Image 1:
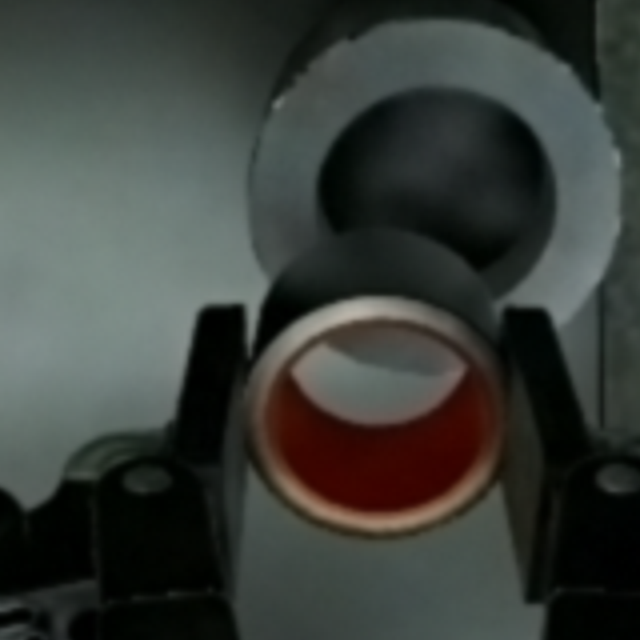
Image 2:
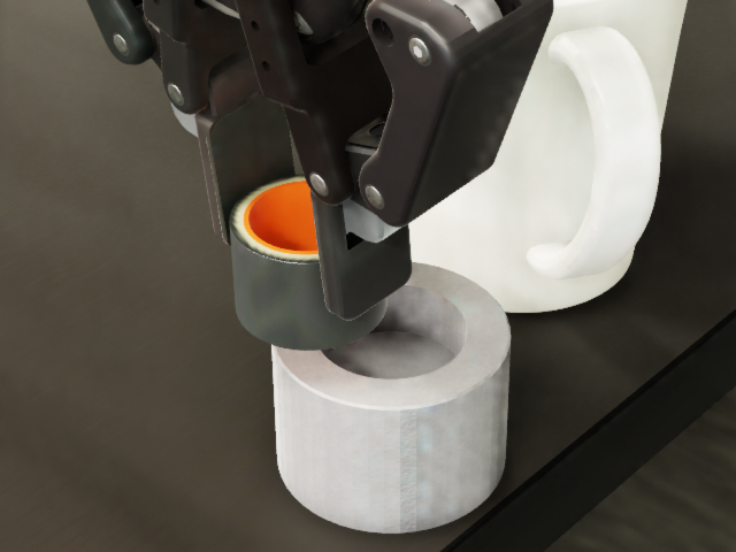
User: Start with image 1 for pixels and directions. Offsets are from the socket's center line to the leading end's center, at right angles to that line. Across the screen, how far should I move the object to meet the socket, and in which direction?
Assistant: 11.1 mm to the right
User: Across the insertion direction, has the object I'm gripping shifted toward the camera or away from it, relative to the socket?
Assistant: It has shifted away from the camera.
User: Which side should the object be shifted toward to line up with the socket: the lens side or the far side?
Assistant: the lens side
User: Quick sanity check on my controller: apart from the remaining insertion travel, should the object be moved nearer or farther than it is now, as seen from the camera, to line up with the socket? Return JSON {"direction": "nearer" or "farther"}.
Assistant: {"direction": "nearer"}
